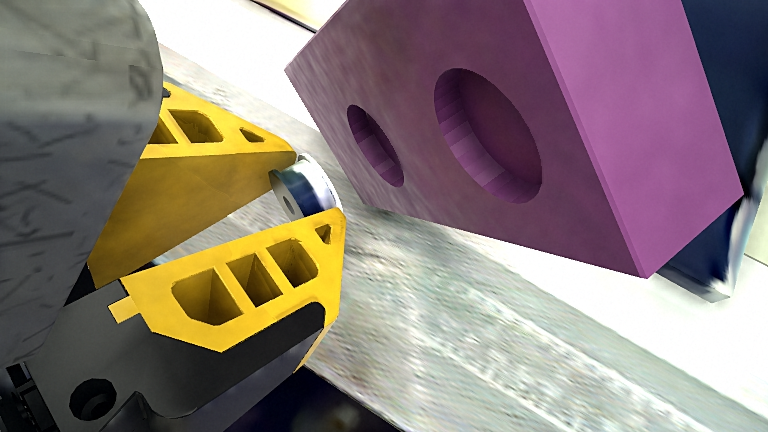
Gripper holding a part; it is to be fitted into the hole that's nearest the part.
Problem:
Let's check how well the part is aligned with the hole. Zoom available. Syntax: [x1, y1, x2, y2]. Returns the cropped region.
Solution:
[250, 70, 460, 280]
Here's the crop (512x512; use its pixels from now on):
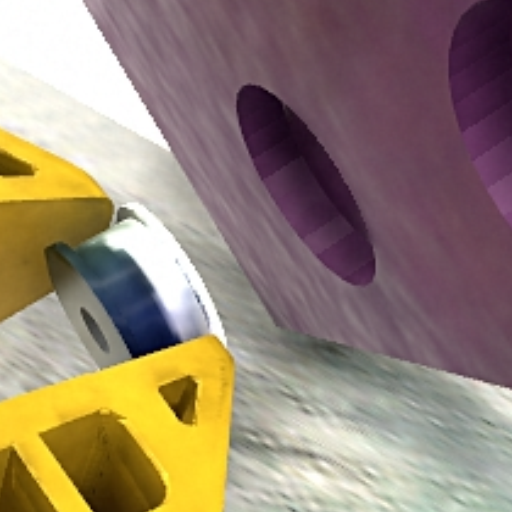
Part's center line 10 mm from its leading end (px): (101, 327)
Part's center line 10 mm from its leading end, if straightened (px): (102, 332)
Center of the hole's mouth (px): (303, 188)
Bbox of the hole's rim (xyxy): [236, 84, 375, 286]
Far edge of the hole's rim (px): (277, 206)
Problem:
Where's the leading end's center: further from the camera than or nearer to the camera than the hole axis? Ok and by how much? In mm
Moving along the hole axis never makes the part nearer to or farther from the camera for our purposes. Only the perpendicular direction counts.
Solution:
Further, 3 mm
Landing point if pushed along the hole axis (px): (303, 202)
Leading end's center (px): (174, 286)
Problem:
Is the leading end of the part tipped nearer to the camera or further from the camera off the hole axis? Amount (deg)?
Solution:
Further, 5.5 degrees
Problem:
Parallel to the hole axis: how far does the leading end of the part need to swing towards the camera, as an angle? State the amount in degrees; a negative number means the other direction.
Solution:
5.5
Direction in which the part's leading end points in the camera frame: [0.80, -0.50, 0.34]
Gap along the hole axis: 19 mm
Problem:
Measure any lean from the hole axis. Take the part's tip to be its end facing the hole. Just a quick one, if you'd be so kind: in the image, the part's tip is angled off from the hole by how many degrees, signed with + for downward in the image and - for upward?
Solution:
+3.0°
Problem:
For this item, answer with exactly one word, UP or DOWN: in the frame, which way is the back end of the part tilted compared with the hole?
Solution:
UP
